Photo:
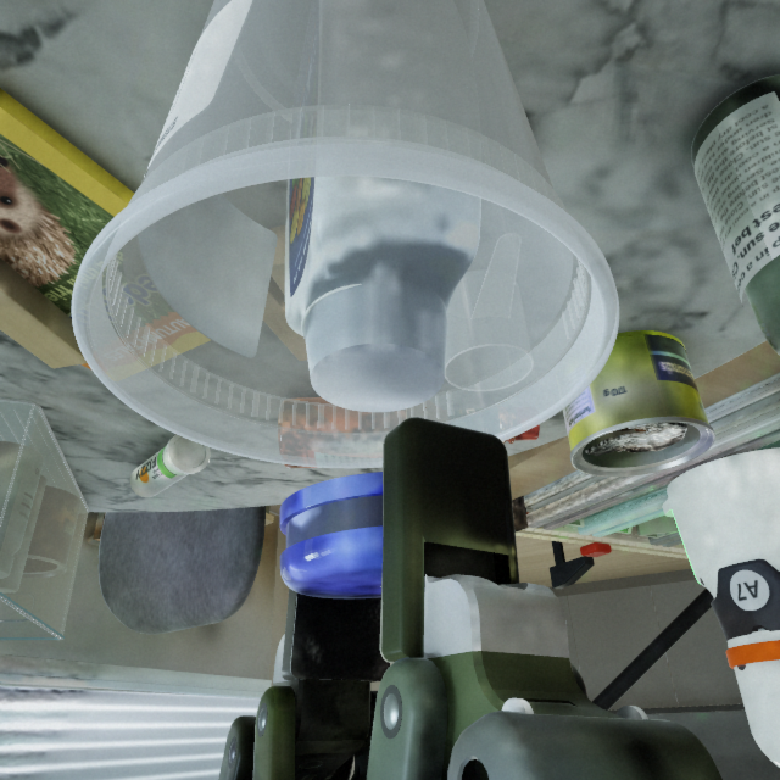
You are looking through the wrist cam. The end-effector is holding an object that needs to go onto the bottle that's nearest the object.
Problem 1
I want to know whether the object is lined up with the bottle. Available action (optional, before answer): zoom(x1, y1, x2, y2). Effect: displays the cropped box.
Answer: zoom(210, 280, 550, 620)
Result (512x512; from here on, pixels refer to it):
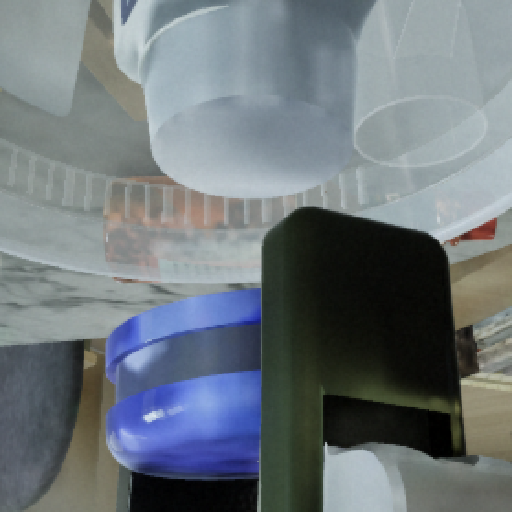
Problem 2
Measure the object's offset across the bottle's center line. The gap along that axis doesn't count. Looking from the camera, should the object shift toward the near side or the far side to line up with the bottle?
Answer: Far side
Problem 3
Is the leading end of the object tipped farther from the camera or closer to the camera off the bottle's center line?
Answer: closer
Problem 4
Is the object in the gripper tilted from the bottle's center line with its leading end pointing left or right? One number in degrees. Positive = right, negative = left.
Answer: -3
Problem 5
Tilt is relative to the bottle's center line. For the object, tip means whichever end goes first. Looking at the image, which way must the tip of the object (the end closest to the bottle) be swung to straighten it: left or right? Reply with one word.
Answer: right
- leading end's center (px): (260, 337)
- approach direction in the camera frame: [-0.03, -0.87, 0.50]
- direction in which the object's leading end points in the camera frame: [-0.08, -0.89, 0.45]
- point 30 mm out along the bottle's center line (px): (257, 344)
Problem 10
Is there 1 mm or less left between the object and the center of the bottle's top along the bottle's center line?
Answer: no
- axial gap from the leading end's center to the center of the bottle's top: 30.0 mm
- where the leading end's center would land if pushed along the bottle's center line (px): (255, 142)
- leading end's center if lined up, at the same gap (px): (257, 344)
